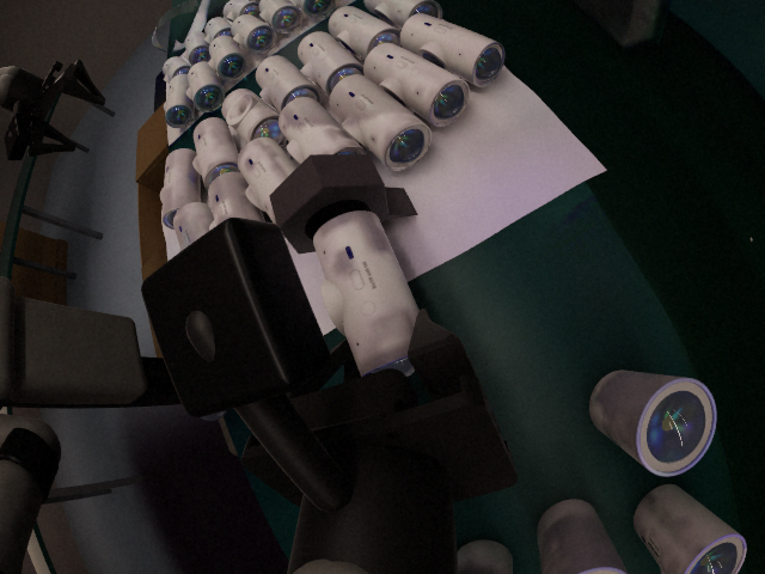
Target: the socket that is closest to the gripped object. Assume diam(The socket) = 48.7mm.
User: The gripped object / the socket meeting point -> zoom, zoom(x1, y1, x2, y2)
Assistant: zoom(210, 170, 530, 490)
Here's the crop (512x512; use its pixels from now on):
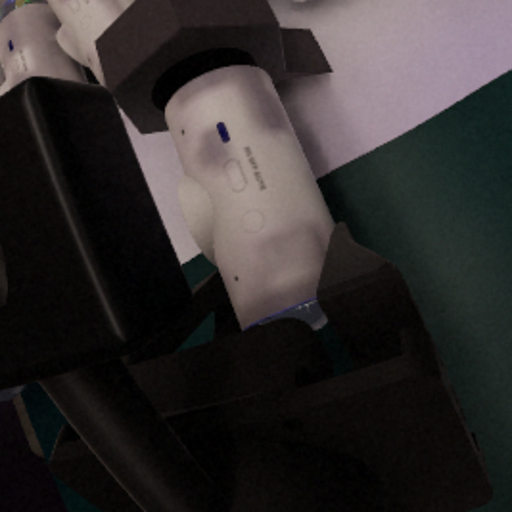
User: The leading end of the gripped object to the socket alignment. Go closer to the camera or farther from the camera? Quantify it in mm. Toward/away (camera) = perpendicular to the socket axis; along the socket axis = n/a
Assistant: 2.7 mm farther
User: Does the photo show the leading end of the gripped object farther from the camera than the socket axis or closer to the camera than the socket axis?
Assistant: Closer
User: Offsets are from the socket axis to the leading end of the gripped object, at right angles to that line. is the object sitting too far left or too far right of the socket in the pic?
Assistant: too far right
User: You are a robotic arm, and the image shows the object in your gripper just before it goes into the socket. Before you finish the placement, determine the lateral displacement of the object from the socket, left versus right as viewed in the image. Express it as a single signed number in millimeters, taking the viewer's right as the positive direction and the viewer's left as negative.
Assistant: +2.9 mm
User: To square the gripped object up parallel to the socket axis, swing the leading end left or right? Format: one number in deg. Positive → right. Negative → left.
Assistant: -1
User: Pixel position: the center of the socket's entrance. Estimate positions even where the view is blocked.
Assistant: (204, 83)
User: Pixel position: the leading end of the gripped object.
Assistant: (217, 97)
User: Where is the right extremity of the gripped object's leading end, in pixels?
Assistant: (269, 77)
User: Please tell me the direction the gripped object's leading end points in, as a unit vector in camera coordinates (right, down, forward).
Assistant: [-0.36, -0.88, 0.30]
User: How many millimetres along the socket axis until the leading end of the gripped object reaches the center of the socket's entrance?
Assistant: 10.7 mm
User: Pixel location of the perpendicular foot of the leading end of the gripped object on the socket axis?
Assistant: (212, 102)
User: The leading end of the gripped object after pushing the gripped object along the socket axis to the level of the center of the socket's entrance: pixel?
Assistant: (209, 77)
